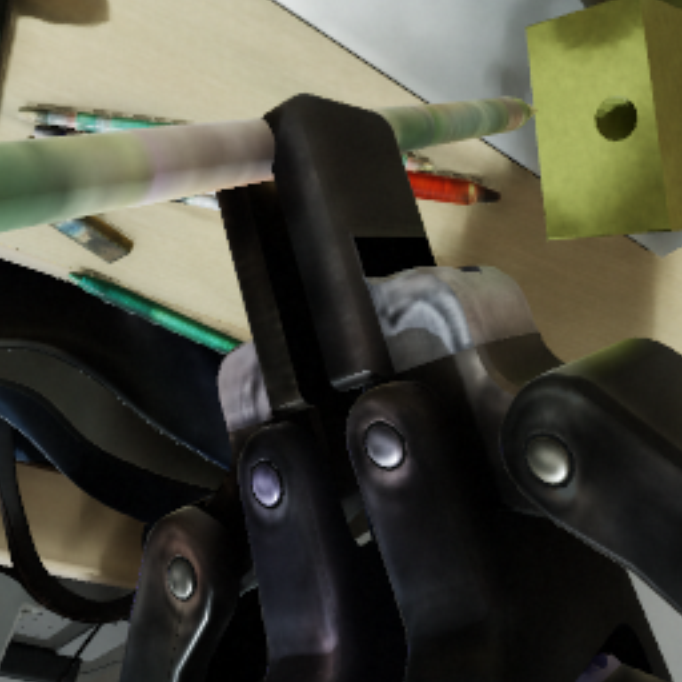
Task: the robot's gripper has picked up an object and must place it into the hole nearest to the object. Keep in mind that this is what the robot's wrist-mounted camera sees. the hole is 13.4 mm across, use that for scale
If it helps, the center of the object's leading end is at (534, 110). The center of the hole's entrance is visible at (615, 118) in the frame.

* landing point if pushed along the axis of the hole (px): (599, 120)
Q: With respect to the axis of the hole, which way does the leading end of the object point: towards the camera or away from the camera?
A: away
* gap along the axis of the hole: 34.2 mm
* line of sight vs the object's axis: 20 degrees
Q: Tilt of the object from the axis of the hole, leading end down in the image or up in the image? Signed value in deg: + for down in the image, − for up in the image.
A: -6
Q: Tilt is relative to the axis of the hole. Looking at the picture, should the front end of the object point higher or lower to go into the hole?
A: lower
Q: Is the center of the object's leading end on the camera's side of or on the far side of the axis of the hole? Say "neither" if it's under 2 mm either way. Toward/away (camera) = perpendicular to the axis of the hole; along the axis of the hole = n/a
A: far side
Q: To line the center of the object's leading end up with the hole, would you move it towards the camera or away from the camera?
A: towards
